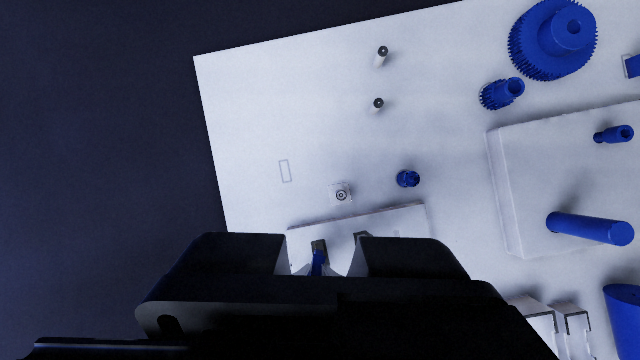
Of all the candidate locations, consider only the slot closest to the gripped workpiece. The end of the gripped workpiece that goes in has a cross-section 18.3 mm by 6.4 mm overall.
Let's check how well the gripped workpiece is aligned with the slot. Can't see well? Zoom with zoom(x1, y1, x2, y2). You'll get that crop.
zoom(290, 190, 390, 290)
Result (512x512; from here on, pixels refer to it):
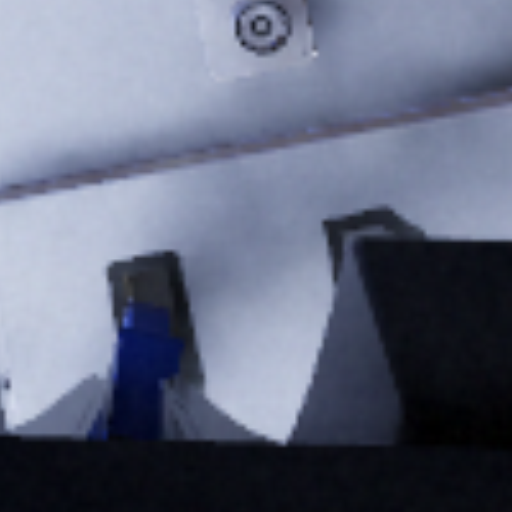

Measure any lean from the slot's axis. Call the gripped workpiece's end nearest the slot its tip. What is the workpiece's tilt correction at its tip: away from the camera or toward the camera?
The tip needs 12° away from the camera.

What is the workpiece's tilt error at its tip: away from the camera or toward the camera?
The tip is off by 12° toward the camera.

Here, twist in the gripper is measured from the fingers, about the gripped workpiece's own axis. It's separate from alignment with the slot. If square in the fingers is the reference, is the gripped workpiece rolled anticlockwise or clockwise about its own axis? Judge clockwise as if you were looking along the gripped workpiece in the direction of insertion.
Clockwise

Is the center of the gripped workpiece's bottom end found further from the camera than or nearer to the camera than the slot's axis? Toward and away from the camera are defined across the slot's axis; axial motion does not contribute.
Further

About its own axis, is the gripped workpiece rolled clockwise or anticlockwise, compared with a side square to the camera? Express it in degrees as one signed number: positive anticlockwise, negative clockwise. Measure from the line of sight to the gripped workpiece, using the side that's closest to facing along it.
-12

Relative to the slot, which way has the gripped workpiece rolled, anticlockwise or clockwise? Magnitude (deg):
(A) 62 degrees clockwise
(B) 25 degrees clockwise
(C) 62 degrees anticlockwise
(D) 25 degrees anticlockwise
B

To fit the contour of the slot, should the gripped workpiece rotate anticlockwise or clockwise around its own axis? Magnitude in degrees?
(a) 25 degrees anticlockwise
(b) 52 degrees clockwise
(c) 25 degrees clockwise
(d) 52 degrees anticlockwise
a

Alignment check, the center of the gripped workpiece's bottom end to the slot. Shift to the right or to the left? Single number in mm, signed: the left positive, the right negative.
-3

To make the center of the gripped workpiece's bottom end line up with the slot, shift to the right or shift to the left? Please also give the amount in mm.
Right, 3 mm
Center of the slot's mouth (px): [155, 330]
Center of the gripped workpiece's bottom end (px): [135, 355]
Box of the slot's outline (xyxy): [121, 266, 189, 394]
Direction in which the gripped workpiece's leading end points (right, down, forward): [0.01, -0.21, 0.98]
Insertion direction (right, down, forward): [0.01, -0.01, 1.00]
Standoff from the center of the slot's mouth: 3 mm
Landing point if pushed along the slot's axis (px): [136, 347]
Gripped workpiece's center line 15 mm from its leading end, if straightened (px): [132, 396]
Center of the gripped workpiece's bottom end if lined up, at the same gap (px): [155, 337]
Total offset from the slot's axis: 4 mm
